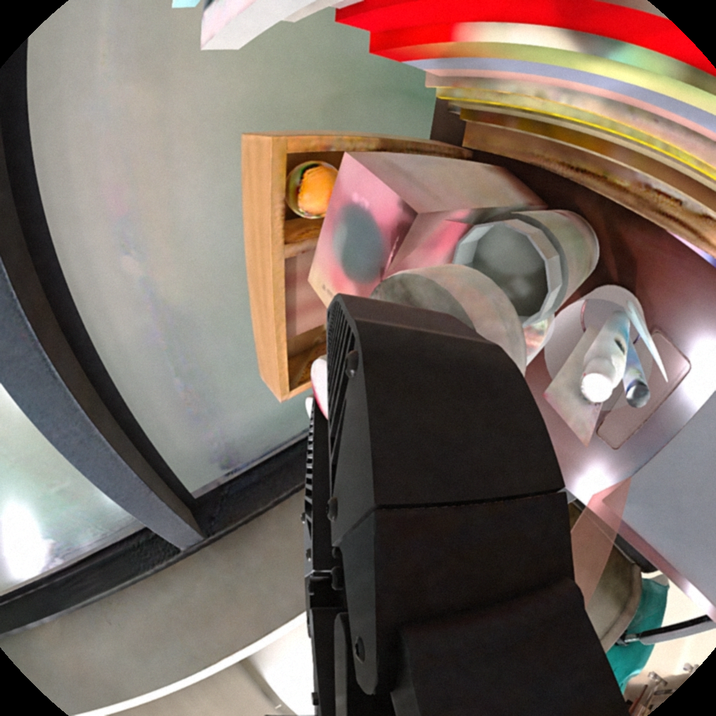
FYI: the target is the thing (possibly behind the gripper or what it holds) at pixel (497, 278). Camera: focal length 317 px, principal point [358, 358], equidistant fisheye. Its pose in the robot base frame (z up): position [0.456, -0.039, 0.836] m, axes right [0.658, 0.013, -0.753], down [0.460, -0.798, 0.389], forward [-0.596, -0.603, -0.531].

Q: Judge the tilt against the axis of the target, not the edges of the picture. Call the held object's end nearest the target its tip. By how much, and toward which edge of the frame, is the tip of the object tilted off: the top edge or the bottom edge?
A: 8° toward the bottom edge
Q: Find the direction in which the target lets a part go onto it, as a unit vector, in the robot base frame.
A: [0.00, 0.00, -1.00]
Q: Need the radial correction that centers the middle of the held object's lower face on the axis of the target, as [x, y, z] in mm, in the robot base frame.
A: [-8.5, 13.8, 0.0]
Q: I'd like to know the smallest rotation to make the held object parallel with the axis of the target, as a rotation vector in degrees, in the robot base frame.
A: [6, 6, 0]
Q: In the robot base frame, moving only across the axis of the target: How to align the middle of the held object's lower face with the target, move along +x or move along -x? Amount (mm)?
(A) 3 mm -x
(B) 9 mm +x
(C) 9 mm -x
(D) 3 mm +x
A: C
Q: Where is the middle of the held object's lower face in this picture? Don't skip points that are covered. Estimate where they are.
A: [454, 345]
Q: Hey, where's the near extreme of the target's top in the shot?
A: [541, 250]
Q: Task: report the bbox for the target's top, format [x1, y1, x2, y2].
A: [451, 221, 550, 331]
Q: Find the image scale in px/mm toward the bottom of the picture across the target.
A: 2.1
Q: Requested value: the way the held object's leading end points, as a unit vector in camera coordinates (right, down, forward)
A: [0.81, -0.26, 0.53]
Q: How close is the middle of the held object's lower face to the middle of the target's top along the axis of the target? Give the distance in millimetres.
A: 48 mm
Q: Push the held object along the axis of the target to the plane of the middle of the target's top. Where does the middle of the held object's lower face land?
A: [506, 310]
